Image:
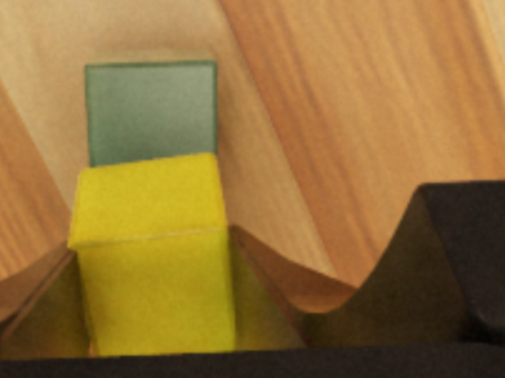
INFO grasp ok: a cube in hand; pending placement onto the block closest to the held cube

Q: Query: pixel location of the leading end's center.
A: (156, 219)

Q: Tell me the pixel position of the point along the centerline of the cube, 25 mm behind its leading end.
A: (157, 289)

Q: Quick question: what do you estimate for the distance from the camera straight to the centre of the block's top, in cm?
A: 18.4 cm

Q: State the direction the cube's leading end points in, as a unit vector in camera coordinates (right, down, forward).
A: [-0.01, -0.49, 0.87]

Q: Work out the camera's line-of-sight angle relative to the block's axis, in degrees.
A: 16°

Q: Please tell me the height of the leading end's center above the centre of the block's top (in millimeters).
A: 14.8 mm

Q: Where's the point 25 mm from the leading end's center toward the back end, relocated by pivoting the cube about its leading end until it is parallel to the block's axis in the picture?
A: (158, 261)

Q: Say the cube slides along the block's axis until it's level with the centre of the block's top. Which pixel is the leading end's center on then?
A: (155, 199)

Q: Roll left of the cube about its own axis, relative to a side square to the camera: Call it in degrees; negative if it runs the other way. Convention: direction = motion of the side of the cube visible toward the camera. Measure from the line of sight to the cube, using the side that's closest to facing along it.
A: +7

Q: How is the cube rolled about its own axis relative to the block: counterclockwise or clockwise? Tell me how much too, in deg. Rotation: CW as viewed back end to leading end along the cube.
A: counterclockwise, 6°

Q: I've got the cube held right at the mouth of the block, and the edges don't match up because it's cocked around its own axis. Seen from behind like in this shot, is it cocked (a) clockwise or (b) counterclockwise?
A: b

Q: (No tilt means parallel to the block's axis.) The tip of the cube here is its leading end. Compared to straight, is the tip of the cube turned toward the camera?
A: Yes

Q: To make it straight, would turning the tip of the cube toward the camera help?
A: No

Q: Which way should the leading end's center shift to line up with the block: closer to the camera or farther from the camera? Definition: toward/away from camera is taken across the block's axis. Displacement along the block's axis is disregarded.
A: closer

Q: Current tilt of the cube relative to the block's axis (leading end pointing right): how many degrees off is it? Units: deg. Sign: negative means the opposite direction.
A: +1
